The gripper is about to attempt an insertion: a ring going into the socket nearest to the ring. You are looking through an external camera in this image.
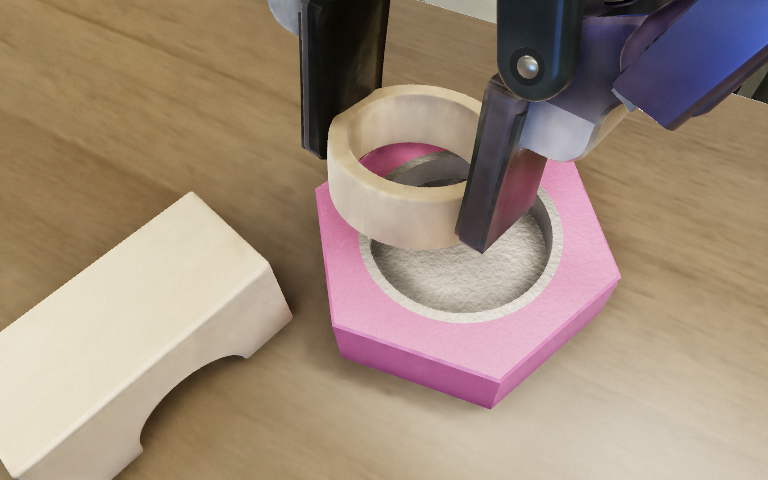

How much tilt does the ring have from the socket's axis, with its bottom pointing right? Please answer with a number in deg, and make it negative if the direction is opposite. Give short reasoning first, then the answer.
Bottom at (415, 186)
10 mm back along its center line: (419, 153)
If it were straight, that would be at (415, 159)
The difference has a component of 3.7 px right
At about 4.47 px/mm, that's 3.7 / 4.47 = 0.8 mm
Its upper end leans asin(0.8 / 10) = 5° that way, so its bottom points left
Final answer: -5

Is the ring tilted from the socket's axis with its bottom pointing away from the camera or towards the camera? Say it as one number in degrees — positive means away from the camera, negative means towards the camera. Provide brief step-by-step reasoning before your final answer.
Bottom at (415, 186)
10 mm back along its center line: (419, 153)
If it were straight, that would be at (415, 159)
The difference has a component of 7.0 px away from the camera
At about 3.51 px/mm, that's 7.0 / 3.51 = 2.0 mm
Its upper end leans asin(2.0 / 10) = 12° that way, so its bottom points towards the camera
Final answer: -12

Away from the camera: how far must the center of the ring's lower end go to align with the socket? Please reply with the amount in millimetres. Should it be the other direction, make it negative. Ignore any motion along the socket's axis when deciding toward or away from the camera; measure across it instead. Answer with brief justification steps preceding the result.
Bottom at (415, 186), socket at (459, 229)
Gap along the axis ≈ 5.2 mm
Pushed straight in, it lands at (415, 198)
Its miss has a component of 28.5 px away from the camera
Scale that way ≈ 3.47 px/mm
Offset = 28.5 / 3.47 = 8.2 mm
Final answer: -8.2
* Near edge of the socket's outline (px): (457, 313)
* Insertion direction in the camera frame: [0.05, 0.52, 0.85]
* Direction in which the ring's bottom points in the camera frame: [-0.05, 0.67, 0.74]
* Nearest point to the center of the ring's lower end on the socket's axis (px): (460, 217)
